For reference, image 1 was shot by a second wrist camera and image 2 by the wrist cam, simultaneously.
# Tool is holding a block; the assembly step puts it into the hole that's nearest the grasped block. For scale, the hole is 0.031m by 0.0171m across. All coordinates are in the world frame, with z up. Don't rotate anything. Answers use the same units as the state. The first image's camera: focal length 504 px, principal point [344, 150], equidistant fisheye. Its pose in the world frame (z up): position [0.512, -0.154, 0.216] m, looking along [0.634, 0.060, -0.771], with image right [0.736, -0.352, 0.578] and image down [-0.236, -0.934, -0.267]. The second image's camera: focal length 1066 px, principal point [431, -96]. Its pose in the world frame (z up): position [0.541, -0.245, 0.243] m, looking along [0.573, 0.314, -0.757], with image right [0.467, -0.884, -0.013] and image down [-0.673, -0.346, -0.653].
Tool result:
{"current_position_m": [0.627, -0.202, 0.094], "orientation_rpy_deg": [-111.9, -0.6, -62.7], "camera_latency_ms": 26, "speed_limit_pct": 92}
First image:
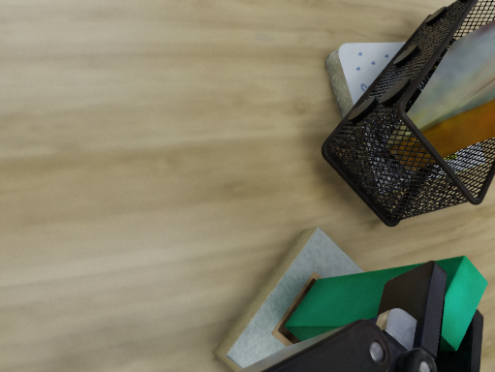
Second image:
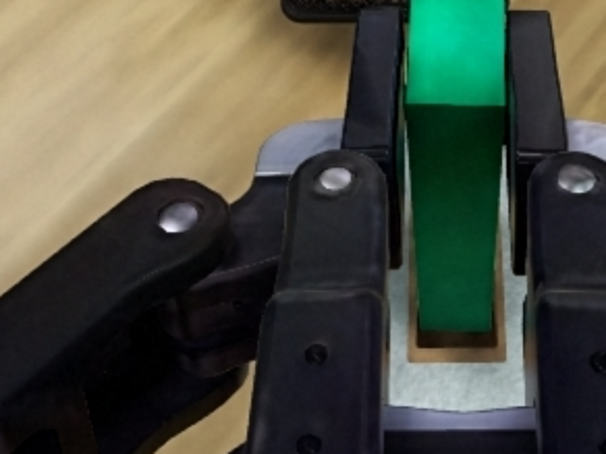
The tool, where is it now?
[0.627, -0.202, 0.094]
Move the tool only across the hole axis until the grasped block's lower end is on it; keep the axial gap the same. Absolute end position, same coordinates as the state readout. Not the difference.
[0.625, -0.203, 0.094]
